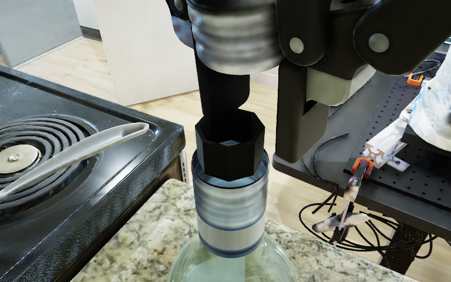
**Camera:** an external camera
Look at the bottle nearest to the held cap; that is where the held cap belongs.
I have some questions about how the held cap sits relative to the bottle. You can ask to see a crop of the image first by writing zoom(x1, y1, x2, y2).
zoom(130, 0, 400, 270)
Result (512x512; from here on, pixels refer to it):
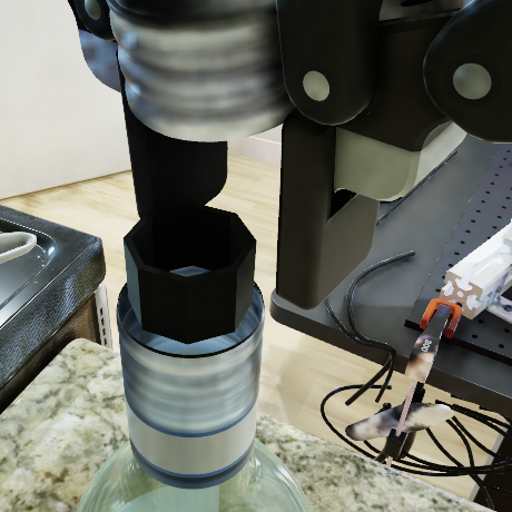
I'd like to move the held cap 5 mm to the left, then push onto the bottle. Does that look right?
No. Swing the held cap's upper end 6 degrees to the right and 7 degrees further from the camera, pivoting on its lower end. Then make that move, and slide it straight on.
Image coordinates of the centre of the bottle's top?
(189, 239)
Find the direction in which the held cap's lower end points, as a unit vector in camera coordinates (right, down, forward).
[0.13, 0.69, 0.72]
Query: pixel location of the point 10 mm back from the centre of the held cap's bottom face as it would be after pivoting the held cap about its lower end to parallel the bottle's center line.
(222, 22)
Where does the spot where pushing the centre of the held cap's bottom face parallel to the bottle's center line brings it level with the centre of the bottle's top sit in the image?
(218, 235)
